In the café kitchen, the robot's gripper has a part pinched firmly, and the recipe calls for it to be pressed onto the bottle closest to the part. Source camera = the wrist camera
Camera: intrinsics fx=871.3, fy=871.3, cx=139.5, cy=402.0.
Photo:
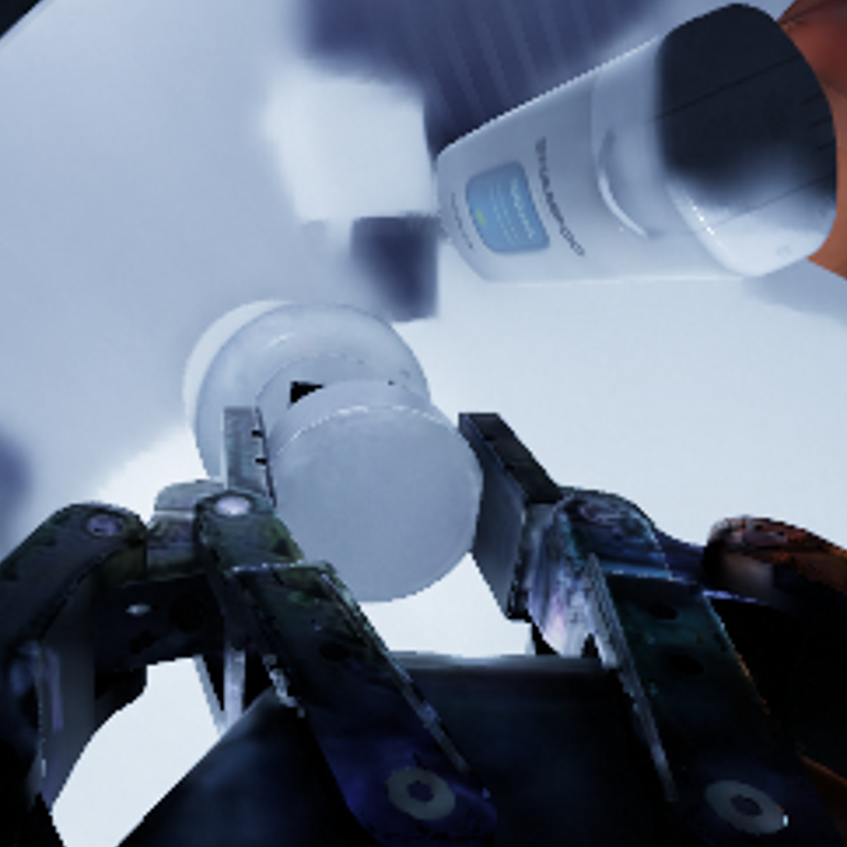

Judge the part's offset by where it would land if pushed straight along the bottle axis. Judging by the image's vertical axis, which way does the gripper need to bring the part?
Up

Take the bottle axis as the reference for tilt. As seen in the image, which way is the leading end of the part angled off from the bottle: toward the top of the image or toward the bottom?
top

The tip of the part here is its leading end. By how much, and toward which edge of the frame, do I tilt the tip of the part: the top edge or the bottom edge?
15° toward the bottom edge

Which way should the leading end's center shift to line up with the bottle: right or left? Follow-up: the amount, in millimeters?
0.8 mm left

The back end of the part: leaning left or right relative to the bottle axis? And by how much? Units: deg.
3° left

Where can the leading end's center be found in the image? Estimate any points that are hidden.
(355, 468)

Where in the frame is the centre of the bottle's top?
(335, 436)

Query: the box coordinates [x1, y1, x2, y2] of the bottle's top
[257, 358, 413, 512]

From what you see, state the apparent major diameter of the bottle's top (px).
157

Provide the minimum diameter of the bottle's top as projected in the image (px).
151

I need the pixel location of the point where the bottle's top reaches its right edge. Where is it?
(413, 436)

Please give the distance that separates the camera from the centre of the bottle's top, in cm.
18.6 cm

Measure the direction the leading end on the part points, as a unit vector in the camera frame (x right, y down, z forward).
[0.06, -0.37, 0.93]

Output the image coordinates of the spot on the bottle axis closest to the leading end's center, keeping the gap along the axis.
(351, 448)

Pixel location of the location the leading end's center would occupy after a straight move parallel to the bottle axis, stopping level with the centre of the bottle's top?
(339, 455)
